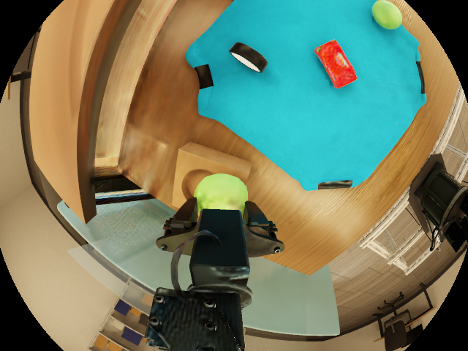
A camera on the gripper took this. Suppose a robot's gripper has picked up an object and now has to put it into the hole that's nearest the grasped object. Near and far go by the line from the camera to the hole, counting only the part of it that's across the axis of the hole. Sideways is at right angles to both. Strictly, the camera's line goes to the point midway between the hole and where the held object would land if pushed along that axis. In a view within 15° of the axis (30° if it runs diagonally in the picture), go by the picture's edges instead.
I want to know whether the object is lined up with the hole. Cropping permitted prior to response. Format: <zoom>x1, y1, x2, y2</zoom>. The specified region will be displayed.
<zoom>150, 90, 300, 240</zoom>
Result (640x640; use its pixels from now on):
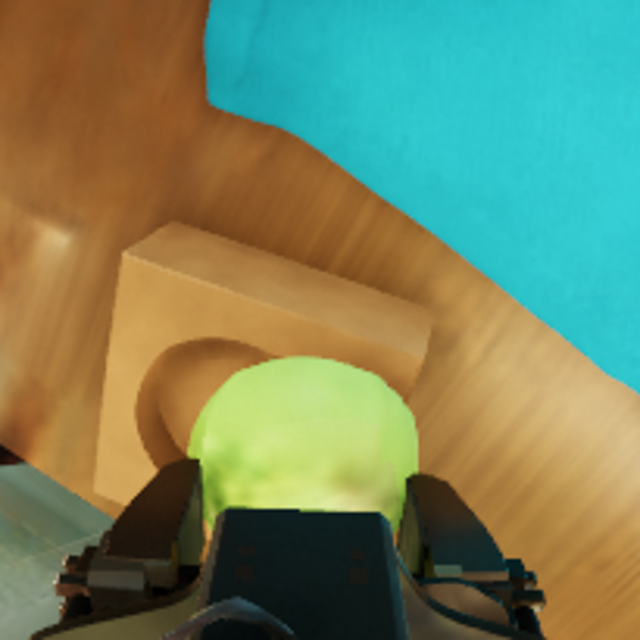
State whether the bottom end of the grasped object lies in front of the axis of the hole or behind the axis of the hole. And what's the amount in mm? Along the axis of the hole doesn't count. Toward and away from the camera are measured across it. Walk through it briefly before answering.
Leading end at (305, 460), hole at (230, 437)
Gap along the axis ≈ 15.1 mm
Pushed straight in, it lands at (318, 432)
Its miss has a component of 46.8 px toward the viewer
Scale that way ≈ 2.74 px/mm
Offset = 46.8 / 2.74 = 17.1 mm
Final answer: in front, 17.1 mm
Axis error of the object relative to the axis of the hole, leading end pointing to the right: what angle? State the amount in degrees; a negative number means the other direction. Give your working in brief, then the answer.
Leading end at (305, 460)
20 mm back along its center line: (305, 506)
If it were straight, that would be at (286, 504)
The difference has a component of 17.5 px to the right
At about 4.01 px/mm, that's 17.5 / 4.01 = 4.4 mm
Its rear end leans asin(4.4 / 20) = 13° that way, so its leading end points to the left
Final answer: -13
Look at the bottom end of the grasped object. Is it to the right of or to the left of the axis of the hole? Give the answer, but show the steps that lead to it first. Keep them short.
Leading end at (305, 460), hole at (230, 437)
Gap along the axis ≈ 15.1 mm
Pushed straight in, it lands at (318, 432)
Its miss has a component of 74.4 px to the right
Scale that way ≈ 3.38 px/mm
Offset = 74.4 / 3.38 = 22.0 mm
Final answer: right
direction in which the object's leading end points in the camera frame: [-0.06, -0.45, 0.89]
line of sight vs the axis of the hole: 38°
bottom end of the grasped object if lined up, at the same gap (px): (213, 464)
